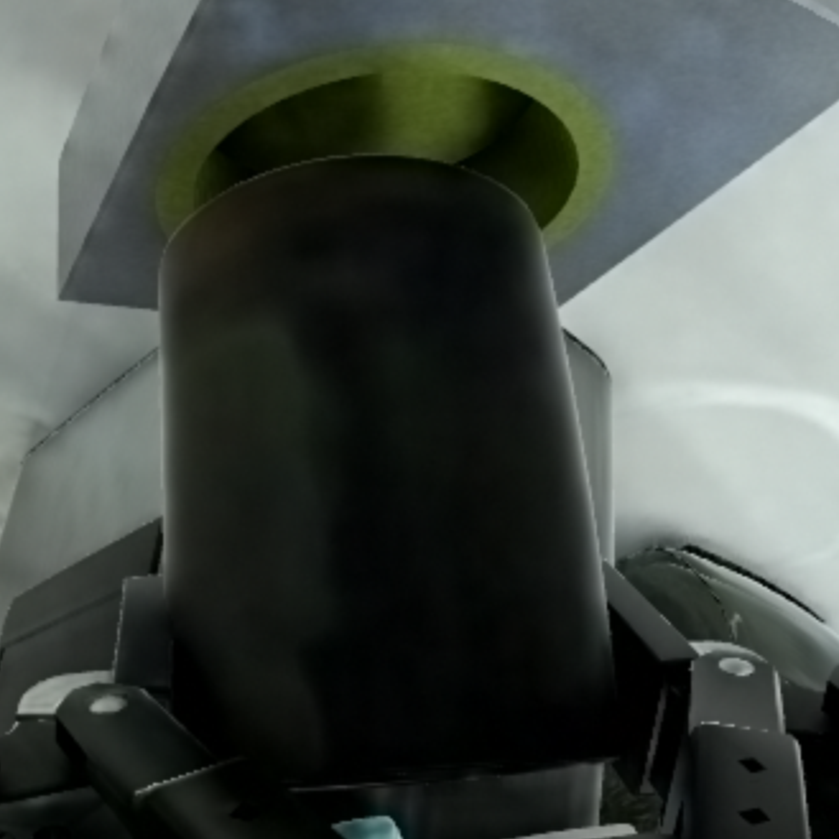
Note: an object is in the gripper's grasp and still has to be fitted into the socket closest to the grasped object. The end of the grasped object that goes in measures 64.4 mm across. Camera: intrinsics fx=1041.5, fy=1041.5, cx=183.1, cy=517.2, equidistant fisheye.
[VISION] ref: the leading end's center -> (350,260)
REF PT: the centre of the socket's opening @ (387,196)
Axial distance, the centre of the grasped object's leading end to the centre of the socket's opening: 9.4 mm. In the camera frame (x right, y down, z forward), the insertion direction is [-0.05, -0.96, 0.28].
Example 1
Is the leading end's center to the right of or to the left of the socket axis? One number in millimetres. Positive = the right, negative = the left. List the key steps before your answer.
Leading end at (350,260), socket at (387,196)
Gap along the axis ≈ 9.4 mm
Pushed straight in, it lands at (343,213)
Its miss has a component of 45.3 px to the left
Scale that way ≈ 5.95 px/mm
Offset = 45.3 / 5.95 = 7.6 mm
=> -7.6
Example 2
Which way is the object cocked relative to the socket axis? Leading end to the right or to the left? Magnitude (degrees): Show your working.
Leading end at (350,260)
50 mm back along its center line: (380,555)
If it were straight, that would be at (383,556)
The difference has a component of 2.5 px to the left
At about 6.7 px/mm, that's 2.5 / 6.7 = 0.4 mm
Its tail end leans asin(0.4 / 50) = 0° that way
=> 0°
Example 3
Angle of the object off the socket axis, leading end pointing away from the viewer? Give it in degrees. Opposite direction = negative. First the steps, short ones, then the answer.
Leading end at (350,260)
50 mm back along its center line: (380,555)
If it were straight, that would be at (383,556)
The difference has a component of 1.0 px toward the viewer
At about 1.54 px/mm, that's 1.0 / 1.54 = 0.6 mm
Its tail end leans asin(0.6 / 50) = 1° that way, so its leading end points away from the viewer
=> +1
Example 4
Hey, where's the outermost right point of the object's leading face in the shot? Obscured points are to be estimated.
(538,240)
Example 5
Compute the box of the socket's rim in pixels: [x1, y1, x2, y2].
[191, 70, 577, 289]
